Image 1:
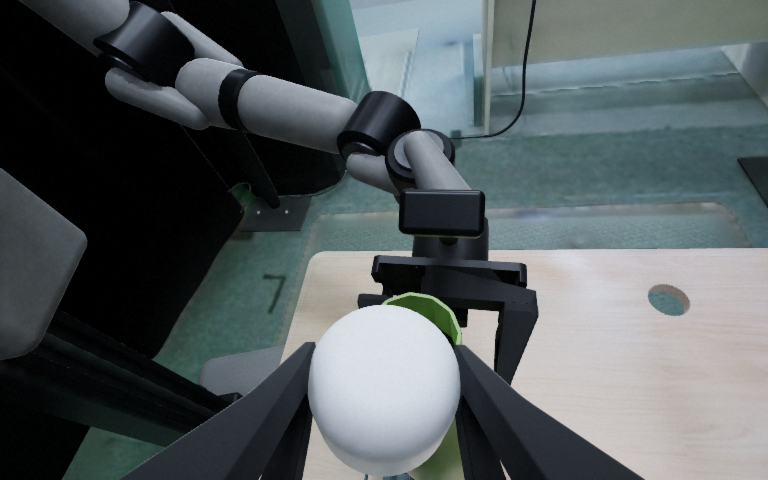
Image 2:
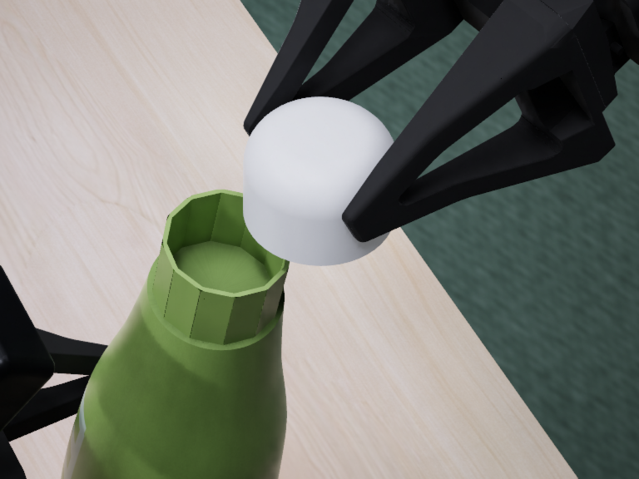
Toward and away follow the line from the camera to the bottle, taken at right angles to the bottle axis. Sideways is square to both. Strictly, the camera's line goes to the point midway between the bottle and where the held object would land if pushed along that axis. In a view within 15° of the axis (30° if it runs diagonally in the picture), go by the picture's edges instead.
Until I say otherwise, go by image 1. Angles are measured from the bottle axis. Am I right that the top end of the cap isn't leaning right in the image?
No
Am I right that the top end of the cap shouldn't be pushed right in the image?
Yes
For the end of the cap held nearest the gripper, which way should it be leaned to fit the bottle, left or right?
left
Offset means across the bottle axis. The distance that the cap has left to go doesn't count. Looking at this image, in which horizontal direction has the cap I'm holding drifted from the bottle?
To the left.
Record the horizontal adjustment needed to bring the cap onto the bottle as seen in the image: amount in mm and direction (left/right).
17.5 mm right
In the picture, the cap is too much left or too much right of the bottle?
Too much left
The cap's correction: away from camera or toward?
Away from the camera.
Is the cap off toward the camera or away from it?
toward
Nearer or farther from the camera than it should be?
nearer
